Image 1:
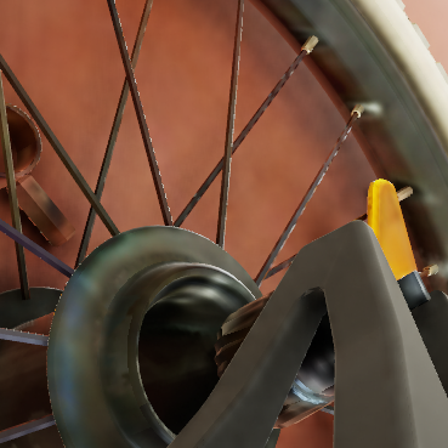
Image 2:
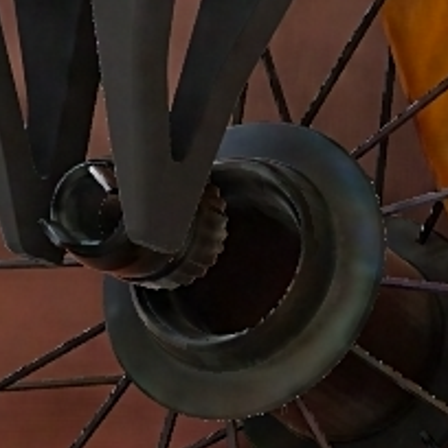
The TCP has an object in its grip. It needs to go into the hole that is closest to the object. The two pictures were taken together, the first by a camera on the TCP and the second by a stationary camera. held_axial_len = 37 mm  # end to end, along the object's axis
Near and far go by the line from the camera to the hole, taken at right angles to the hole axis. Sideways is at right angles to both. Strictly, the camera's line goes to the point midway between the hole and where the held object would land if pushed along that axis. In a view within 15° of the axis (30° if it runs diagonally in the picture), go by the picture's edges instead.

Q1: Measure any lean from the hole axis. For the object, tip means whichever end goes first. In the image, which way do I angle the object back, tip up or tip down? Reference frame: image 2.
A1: Tip down

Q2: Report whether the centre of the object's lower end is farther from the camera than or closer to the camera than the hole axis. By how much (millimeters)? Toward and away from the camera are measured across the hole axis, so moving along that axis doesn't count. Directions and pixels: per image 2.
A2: 5.3 mm farther

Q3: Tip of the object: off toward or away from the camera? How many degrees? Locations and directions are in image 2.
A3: Away, 9°

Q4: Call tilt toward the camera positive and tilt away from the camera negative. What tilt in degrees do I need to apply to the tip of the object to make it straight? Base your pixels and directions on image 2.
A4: +9°
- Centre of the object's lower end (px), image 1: (253, 372)
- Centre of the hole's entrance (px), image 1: (212, 357)
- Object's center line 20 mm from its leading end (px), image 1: (333, 328)
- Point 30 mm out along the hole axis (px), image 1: (324, 323)
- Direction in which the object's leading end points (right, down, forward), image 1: [-0.78, 0.50, 0.38]
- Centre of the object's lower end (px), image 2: (176, 226)
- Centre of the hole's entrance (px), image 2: (218, 252)
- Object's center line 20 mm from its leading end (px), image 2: (122, 215)
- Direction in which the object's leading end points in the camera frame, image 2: [0.41, 0.09, 0.91]
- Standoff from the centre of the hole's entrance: 8.0 mm
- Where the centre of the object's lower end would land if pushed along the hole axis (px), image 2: (196, 241)
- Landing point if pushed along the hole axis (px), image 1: (225, 380)
